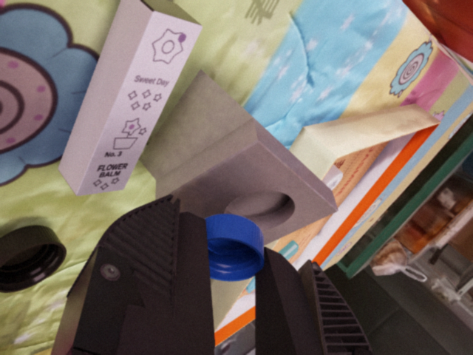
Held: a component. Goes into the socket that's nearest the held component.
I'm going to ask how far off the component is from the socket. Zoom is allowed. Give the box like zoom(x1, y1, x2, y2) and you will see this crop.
zoom(100, 90, 310, 300)
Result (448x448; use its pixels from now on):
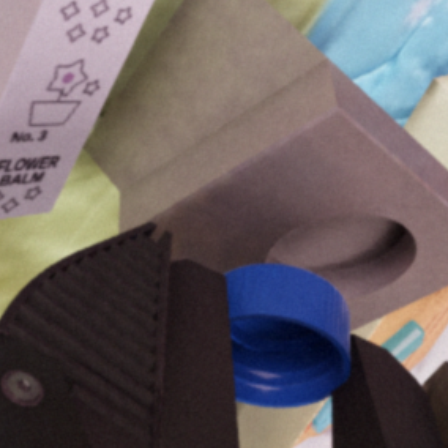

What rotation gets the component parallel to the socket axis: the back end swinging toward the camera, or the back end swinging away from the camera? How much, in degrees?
away, 8 degrees

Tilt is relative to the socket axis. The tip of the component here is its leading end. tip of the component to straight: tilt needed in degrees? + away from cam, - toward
-8°

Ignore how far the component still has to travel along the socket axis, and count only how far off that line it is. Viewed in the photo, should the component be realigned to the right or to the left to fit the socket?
Right

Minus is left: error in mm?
-15.4 mm

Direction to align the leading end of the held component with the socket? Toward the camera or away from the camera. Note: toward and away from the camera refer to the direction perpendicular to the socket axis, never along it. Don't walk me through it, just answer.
away

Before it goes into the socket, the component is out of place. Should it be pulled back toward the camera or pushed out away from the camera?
Pushed out

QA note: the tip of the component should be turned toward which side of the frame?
Left

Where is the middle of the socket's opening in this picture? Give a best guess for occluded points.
[341, 260]

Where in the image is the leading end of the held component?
[276, 307]

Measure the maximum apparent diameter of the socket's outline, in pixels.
153 px

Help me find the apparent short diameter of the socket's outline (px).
84 px

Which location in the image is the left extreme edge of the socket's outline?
[265, 271]

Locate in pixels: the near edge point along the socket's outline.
[337, 215]

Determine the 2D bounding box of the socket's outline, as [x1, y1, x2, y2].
[265, 213, 416, 300]

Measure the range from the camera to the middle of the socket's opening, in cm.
19.1 cm

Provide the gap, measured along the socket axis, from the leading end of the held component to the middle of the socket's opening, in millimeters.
11.8 mm

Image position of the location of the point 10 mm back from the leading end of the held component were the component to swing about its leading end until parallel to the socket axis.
[280, 350]

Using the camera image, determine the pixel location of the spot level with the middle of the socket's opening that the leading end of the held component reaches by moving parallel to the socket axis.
[270, 261]
